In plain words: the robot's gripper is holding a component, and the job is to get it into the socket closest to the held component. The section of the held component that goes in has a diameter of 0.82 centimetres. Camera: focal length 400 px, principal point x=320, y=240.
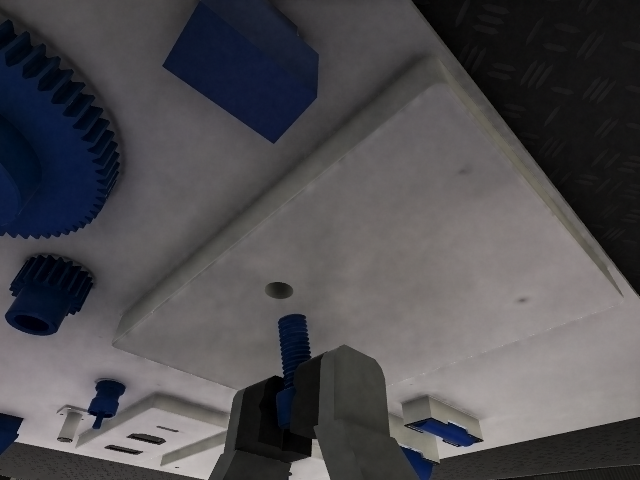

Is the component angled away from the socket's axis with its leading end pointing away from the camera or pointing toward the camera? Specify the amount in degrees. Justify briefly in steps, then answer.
Leading end at x=291, y=318
10 mm back along its center line: x=295, y=353
If it were straight, that would be at x=289, y=351
The difference has a component of 2.8 px away from the camera
At about 1.71 px/mm, that's 2.8 / 1.71 = 1.6 mm
Its tail end leans asin(1.6 / 10) = 9° that way, so its leading end points toward the camera
Answer: toward, 9 degrees
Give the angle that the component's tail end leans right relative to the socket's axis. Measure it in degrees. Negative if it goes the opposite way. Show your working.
Leading end at x=291, y=318
10 mm back along its center line: x=295, y=353
If it were straight, that would be at x=289, y=351
The difference has a component of 6.7 px right
At about 3.67 px/mm, that's 6.7 / 3.67 = 1.8 mm
Its tail end leans asin(1.8 / 10) = 10° that way, so its leading end points left
Answer: 10
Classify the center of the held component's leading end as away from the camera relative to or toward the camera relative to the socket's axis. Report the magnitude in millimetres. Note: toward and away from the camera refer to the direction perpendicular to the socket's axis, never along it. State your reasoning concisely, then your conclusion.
Leading end at x=291, y=318, socket at x=278, y=291
Gap along the axis ≈ 12.3 mm
Pushed straight in, it lands at x=294, y=284
Its miss has a component of 8.2 px toward the camera
Scale that way ≈ 1.87 px/mm
Offset = 8.2 / 1.87 = 4.4 mm
Answer: toward, 4.4 mm
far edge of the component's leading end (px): x=290, y=324
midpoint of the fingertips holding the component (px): x=305, y=370
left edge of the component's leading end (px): x=277, y=320
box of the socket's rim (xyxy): [264, 282, 293, 299]
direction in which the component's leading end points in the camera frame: [-0.15, -0.84, 0.52]
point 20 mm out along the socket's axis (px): x=272, y=349
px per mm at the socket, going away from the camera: 1.8
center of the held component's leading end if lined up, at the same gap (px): x=275, y=325
